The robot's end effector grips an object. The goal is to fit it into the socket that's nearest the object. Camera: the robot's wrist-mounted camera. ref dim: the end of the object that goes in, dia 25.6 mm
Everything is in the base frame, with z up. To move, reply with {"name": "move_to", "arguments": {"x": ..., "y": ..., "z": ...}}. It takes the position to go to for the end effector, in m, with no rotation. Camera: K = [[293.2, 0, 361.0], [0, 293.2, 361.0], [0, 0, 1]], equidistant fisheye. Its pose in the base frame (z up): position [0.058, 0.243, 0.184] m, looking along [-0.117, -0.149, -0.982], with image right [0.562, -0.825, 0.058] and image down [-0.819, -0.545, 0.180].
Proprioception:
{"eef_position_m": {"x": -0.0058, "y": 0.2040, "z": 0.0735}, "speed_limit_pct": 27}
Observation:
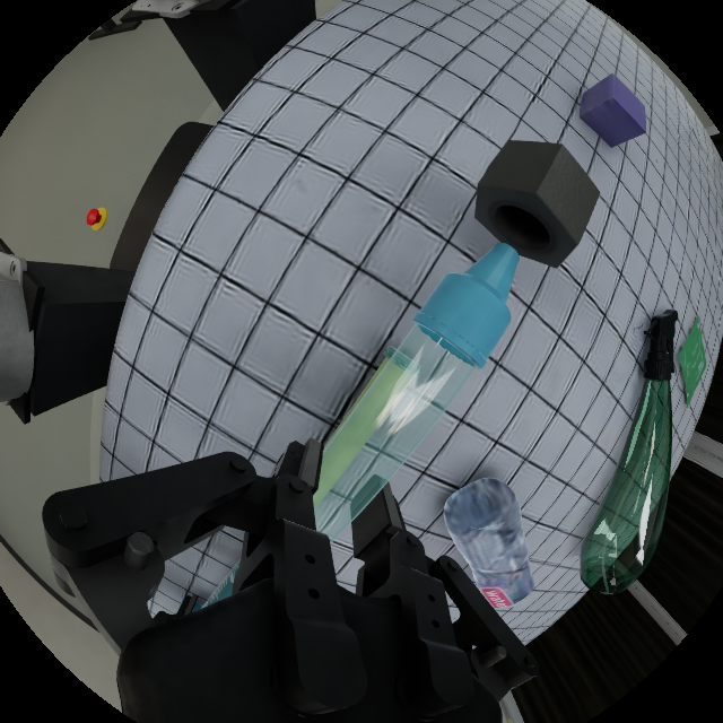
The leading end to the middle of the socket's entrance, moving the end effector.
{"name": "move_to", "arguments": {"x": 0.0086, "y": 0.2033, "z": 0.0717}}
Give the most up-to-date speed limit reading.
27%
